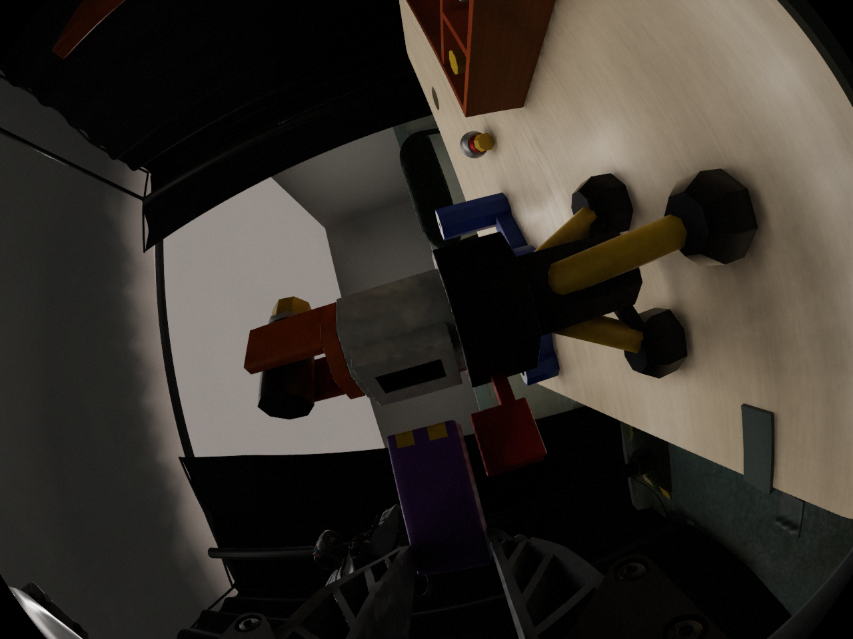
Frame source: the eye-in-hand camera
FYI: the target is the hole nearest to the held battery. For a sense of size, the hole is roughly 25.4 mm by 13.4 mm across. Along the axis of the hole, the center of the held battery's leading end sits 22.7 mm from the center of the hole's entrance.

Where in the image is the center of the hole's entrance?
[411, 377]

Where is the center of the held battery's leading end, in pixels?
[423, 429]

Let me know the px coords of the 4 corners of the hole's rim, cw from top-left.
[374, 377], [440, 358], [446, 376], [385, 393]

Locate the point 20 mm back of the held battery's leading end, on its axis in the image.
[436, 486]

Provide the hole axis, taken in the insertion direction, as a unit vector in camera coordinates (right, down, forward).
[-0.19, -0.73, 0.65]

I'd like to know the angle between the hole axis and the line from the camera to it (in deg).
58

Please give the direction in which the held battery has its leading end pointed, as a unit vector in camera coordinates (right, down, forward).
[-0.22, -0.88, 0.43]

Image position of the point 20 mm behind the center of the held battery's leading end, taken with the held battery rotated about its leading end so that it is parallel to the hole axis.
[435, 484]

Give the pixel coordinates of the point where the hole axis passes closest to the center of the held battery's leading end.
[422, 431]

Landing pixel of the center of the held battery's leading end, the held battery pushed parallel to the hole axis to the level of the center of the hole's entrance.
[412, 374]

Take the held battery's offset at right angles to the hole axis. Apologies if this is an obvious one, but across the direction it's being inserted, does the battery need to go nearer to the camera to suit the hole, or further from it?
further

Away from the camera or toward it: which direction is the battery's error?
Toward the camera.

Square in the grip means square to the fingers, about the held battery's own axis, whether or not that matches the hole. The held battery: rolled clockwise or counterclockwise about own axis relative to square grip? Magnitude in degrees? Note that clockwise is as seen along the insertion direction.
5° counterclockwise

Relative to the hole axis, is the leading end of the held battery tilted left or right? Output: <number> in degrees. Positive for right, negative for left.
-1

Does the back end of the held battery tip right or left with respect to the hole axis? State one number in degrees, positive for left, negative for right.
-1

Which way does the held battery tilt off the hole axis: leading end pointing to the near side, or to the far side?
Near side

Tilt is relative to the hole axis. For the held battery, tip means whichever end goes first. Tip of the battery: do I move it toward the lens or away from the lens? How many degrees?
Away from the lens, 15°

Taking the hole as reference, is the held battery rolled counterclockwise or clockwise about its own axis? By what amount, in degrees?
5° counterclockwise

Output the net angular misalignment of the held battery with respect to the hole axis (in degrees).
15
